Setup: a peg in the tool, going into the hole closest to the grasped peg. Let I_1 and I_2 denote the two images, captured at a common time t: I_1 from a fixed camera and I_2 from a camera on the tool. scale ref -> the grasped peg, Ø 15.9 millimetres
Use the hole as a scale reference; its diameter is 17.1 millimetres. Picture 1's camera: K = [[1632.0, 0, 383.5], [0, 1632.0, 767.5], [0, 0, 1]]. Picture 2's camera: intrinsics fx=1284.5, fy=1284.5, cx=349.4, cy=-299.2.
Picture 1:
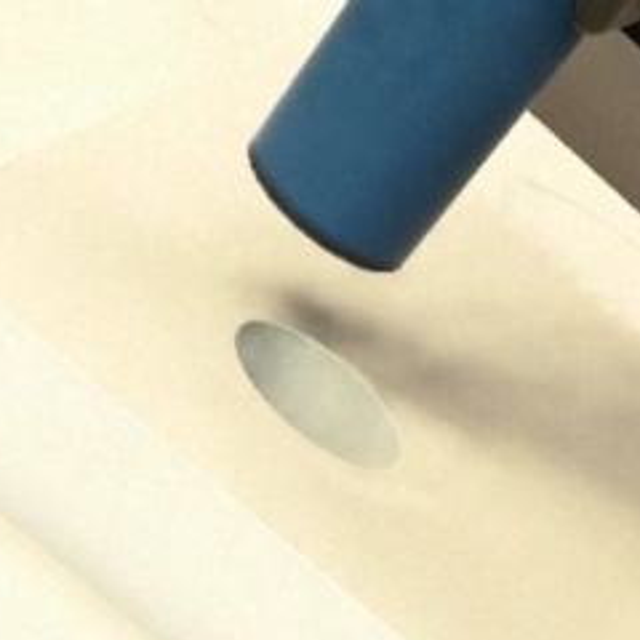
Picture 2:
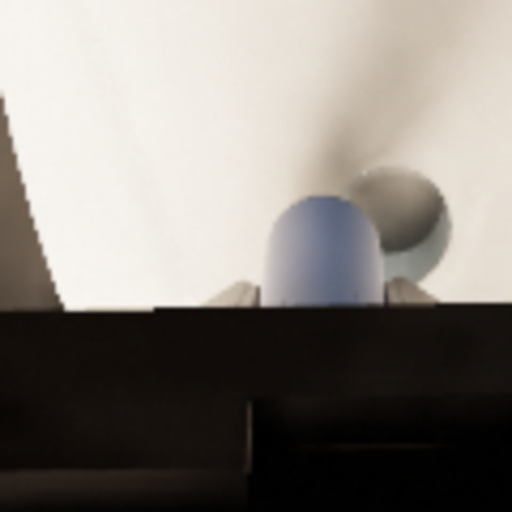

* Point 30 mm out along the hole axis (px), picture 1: x=551, y=107
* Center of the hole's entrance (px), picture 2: x=392, y=226
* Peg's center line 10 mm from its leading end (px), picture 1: x=396, y=110
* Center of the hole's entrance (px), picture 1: x=321, y=392
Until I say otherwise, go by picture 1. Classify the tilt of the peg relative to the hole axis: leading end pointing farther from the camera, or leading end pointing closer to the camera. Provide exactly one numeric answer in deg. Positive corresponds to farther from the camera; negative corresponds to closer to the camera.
1.0
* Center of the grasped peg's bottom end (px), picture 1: x=324, y=208
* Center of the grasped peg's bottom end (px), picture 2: x=322, y=252
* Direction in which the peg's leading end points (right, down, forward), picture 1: [-0.60, 0.59, 0.54]
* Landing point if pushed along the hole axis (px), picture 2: x=323, y=226
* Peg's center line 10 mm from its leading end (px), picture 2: x=322, y=280
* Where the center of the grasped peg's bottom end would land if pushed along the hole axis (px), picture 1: x=249, y=307
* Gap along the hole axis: 11.0 mm
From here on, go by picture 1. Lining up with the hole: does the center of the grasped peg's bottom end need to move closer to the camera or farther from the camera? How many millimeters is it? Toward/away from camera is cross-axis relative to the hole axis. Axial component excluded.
4.2 mm closer
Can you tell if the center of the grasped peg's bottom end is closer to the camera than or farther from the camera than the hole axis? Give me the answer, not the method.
Farther
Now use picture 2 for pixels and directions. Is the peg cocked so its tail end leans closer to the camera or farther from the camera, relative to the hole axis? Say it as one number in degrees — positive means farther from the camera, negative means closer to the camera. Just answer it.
0.9
